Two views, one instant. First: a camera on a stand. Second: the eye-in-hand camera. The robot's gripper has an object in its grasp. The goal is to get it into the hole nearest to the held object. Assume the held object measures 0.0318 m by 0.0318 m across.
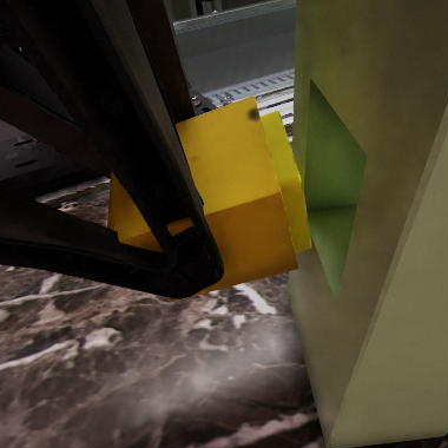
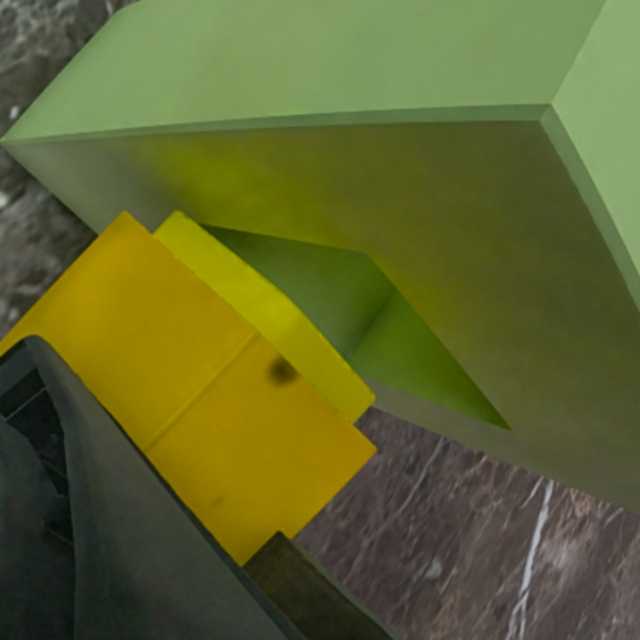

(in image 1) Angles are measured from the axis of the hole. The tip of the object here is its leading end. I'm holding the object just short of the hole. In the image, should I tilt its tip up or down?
Down

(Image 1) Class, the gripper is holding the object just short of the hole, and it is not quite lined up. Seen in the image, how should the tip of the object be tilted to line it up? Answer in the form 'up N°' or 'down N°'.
down 9.1°

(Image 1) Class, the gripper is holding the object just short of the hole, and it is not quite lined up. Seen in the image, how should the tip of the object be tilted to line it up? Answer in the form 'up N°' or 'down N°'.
down 9.1°

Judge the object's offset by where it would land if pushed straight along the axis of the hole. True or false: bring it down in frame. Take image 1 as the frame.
True

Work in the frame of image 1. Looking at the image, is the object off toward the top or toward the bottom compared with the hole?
It's off toward the top of the image.

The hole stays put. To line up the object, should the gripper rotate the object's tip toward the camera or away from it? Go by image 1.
Rotate the tip 7.3° away from the camera.

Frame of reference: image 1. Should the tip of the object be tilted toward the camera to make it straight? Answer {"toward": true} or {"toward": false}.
{"toward": false}

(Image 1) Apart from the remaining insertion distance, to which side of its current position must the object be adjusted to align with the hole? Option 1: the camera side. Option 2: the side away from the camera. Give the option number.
1

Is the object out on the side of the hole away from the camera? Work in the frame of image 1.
Yes
